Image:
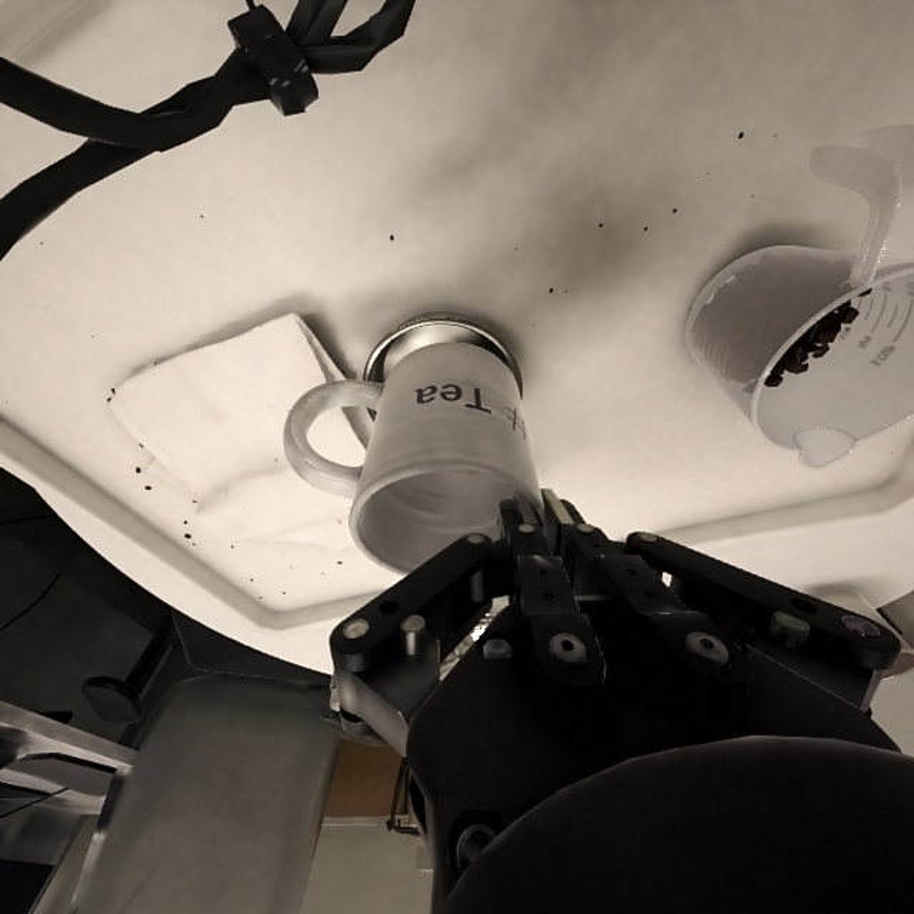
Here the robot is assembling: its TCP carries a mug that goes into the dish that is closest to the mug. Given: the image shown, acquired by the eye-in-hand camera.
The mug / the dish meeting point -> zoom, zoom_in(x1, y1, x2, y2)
zoom_in(310, 220, 690, 600)
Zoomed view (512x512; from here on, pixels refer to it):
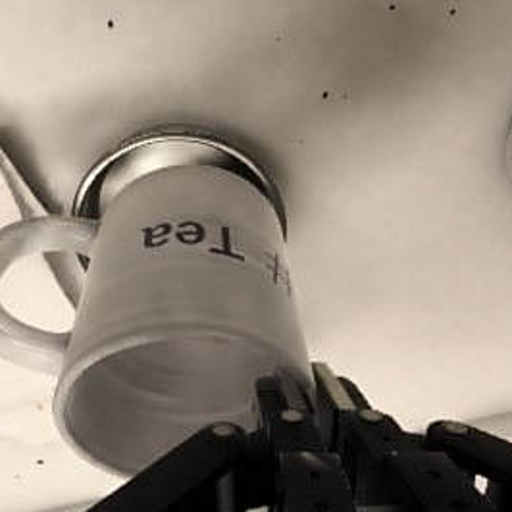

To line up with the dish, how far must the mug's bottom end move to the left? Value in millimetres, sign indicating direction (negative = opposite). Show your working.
Leading end at [190, 248], dish at [179, 240]
Gap along the axis ≈ 5.7 mm
Pushed straight in, it lands at [190, 241]
Its miss has a component of 11.7 px to the right
Scale that way ≈ 2.18 px/mm
Offset = 11.7 / 2.18 = 5.4 mm
=> 5.4

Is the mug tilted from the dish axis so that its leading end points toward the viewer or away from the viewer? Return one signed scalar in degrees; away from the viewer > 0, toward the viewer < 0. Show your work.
Leading end at [190, 248]
50 mm back along its center line: [188, 325]
If it were straight, that would be at [187, 318]
The difference has a component of 7.2 px away from the viewer
At about 2.06 px/mm, that's 7.2 / 2.06 = 3.5 mm
Its rear end leans asin(3.5 / 50) = 4° that way, so its leading end points toward the viewer
=> -4

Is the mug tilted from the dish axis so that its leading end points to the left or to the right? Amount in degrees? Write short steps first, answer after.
Leading end at [190, 248]
50 mm back along its center line: [188, 325]
If it were straight, that would be at [187, 318]
The difference has a component of 1.1 px to the right
At about 2.68 px/mm, that's 1.1 / 2.68 = 0.4 mm
Its rear end leans asin(0.4 / 50) = 0° that way
=> 0°

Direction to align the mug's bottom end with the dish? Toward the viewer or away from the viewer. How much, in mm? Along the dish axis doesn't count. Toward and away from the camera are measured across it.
Toward, 0.5 mm
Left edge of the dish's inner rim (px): [79, 234]
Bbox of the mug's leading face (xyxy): [99, 162, 281, 314]
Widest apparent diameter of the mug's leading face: 182 px
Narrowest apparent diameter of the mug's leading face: 151 px
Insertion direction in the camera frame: [0.01, -0.63, 0.77]
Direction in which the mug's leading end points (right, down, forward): [0.00, -0.69, 0.73]
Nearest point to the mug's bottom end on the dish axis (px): [178, 246]
